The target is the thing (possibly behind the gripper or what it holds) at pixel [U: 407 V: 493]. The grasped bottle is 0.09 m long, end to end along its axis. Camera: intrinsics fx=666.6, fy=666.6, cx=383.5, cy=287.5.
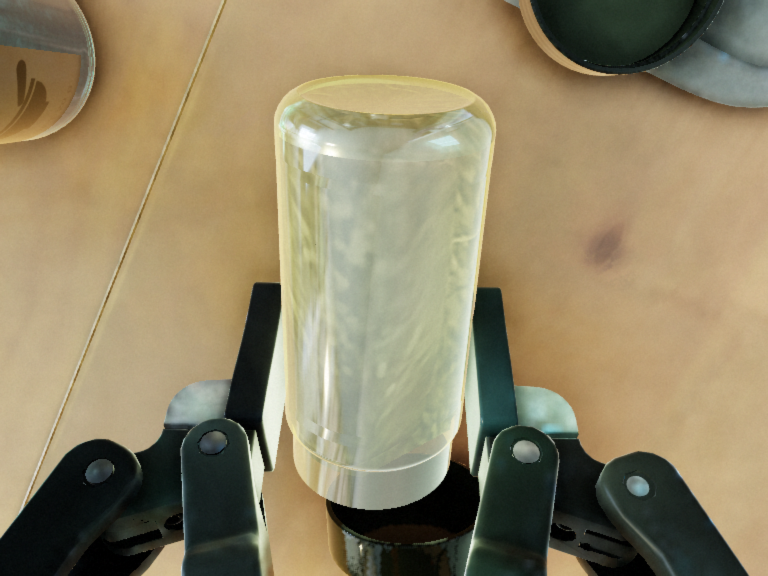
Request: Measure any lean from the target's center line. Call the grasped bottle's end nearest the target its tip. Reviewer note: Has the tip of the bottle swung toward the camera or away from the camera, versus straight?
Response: The tip has swung 13° away from the camera.
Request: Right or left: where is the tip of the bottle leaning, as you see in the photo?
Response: left
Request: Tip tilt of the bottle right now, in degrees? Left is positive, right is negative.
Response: +4°
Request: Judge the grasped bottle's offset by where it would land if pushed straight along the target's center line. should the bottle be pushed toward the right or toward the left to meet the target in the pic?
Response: toward the right
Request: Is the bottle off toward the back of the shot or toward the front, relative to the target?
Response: Toward the front
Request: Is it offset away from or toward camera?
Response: Toward
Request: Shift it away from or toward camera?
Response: Away
